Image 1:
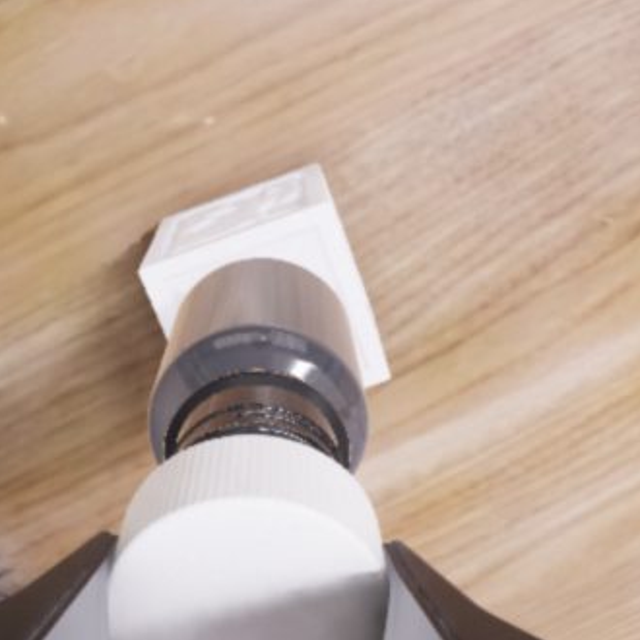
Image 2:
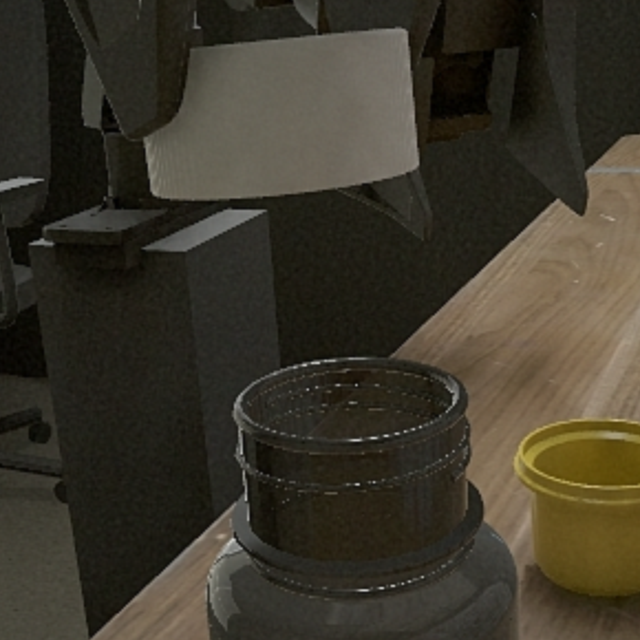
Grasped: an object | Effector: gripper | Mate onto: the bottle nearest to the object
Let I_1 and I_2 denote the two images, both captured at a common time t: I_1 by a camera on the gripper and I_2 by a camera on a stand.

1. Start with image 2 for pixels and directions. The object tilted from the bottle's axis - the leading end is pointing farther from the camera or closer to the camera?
Closer
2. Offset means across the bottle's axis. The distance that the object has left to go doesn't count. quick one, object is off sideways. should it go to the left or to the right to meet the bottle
to the right
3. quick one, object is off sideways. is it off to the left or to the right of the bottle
to the left
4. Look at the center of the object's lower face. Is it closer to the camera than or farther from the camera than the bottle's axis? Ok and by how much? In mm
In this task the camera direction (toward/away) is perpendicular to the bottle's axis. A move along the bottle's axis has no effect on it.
9 mm farther
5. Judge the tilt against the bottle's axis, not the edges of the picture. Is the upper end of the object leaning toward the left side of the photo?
Yes
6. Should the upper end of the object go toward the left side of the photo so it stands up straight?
No
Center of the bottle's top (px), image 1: (254, 506)
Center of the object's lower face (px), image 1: (250, 550)
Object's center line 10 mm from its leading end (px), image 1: (248, 588)
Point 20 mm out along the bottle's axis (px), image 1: (250, 574)
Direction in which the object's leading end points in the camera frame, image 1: [0.10, -0.20, 0.97]
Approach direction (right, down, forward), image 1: [0.10, -0.28, 0.96]
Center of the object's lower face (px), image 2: (285, 178)
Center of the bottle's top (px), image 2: (350, 394)
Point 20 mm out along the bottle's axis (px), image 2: (341, 256)
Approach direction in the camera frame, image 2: [0.06, 0.94, 0.33]
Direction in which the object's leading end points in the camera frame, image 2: [0.10, 0.96, 0.27]
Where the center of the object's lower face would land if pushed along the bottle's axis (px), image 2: (300, 375)
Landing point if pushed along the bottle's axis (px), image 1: (255, 450)
